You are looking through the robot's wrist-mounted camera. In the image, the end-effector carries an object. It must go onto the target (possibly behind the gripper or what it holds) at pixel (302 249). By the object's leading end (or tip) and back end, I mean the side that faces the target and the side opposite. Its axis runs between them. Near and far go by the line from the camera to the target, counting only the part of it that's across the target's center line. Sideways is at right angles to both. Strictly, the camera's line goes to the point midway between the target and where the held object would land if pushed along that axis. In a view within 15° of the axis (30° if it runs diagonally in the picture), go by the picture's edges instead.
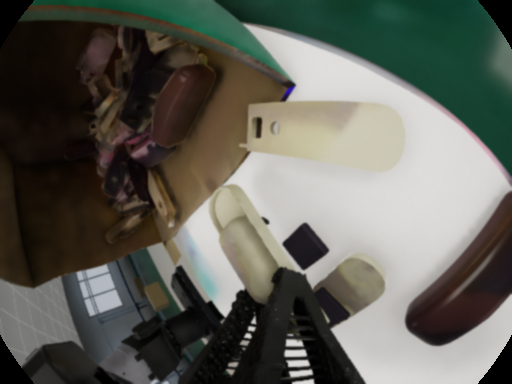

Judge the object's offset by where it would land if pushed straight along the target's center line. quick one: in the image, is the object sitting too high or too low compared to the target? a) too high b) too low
a
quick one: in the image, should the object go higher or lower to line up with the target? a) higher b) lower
b
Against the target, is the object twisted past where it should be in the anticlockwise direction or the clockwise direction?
clockwise
